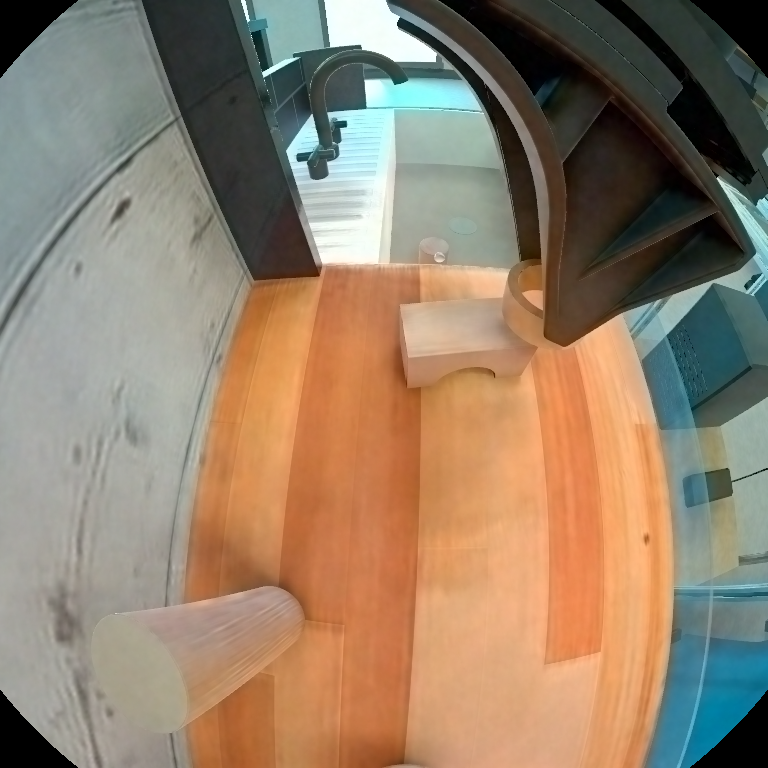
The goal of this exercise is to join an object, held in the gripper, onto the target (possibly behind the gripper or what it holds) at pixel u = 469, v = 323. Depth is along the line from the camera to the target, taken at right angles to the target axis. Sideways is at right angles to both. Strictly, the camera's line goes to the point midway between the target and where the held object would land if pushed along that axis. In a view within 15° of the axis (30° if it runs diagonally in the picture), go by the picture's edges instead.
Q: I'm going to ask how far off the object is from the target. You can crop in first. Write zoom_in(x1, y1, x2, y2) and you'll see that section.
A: zoom_in(320, 140, 740, 560)
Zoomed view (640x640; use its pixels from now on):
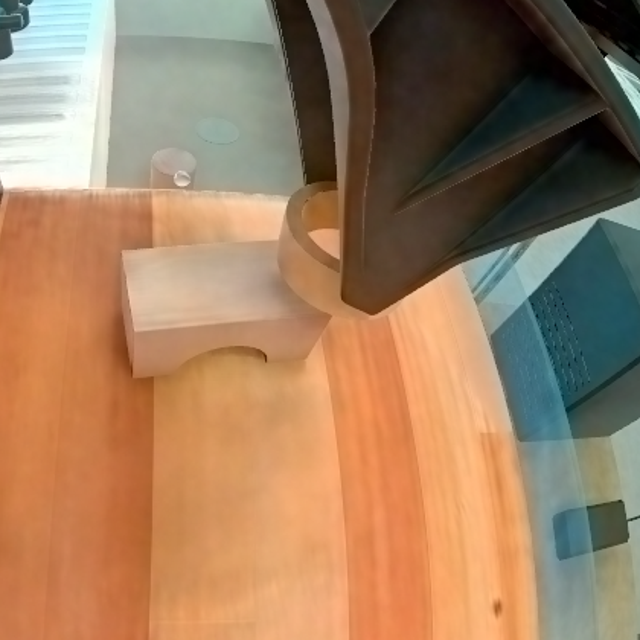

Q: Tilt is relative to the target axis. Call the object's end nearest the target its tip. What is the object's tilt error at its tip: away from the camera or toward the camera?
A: The tip is off by 4° toward the camera.

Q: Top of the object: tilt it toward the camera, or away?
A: Toward

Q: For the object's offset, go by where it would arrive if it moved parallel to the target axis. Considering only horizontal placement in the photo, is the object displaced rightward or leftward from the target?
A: It's displaced rightward.

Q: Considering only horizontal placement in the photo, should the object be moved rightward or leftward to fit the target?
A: It should be moved leftward.

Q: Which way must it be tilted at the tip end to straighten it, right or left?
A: left

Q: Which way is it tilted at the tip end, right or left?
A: right
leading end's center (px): (343, 265)
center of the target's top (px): (228, 279)
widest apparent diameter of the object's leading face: 137 px
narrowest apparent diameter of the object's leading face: 92 px
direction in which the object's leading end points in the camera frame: [0.10, 0.53, 0.84]
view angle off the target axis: 38°
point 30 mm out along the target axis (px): (247, 207)
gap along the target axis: 11.7 mm
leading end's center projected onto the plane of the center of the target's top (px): (330, 289)
